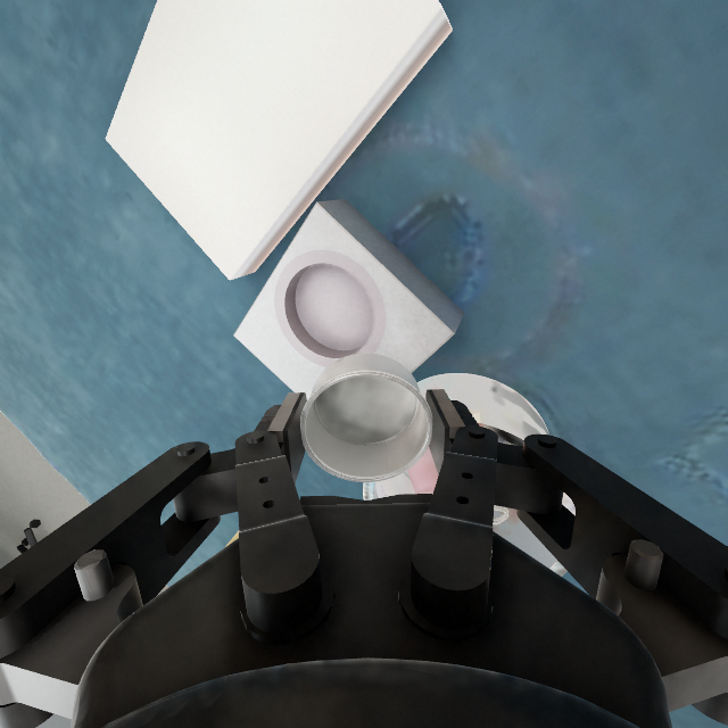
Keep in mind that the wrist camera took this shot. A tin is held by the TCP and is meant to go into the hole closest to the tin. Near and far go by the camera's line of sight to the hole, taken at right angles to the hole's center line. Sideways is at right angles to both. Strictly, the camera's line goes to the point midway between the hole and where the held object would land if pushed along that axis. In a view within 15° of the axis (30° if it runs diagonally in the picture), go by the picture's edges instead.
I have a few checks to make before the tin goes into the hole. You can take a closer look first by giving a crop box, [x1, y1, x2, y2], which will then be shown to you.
[210, 200, 630, 620]
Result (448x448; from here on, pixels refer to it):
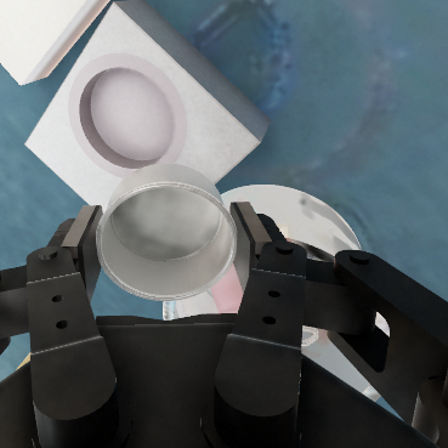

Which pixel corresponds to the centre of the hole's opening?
(124, 120)

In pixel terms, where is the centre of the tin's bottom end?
(165, 215)

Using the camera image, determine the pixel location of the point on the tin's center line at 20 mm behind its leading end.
(166, 244)

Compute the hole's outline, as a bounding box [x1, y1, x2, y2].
[79, 67, 173, 168]

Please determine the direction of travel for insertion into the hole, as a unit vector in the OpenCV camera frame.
[0.35, -0.40, 0.84]

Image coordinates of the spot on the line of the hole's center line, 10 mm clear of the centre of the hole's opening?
(115, 127)

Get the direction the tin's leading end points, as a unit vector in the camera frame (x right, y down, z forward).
[-0.01, -0.43, 0.90]

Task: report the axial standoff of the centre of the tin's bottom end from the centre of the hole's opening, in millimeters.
34 mm

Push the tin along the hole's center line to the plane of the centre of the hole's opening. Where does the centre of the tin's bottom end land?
(191, 179)

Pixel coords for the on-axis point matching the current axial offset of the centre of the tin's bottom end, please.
(87, 145)

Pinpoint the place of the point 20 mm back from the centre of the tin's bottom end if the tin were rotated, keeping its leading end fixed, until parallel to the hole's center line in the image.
(146, 242)

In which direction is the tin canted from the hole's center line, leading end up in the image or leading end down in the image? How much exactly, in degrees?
up, 15°

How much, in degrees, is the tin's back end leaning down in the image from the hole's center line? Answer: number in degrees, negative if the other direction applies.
15

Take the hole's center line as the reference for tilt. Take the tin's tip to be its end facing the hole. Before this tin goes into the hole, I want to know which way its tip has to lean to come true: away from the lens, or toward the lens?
Toward the lens

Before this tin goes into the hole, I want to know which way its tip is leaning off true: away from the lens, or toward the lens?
Away from the lens

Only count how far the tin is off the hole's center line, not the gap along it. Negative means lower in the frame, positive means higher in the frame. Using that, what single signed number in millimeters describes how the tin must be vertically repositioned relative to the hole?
+42 mm

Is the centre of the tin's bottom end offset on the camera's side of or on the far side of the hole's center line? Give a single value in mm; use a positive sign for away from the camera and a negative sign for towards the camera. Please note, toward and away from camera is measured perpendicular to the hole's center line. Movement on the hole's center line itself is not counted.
-4

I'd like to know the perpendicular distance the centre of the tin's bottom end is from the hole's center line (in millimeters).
42 mm

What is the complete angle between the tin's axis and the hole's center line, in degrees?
21°
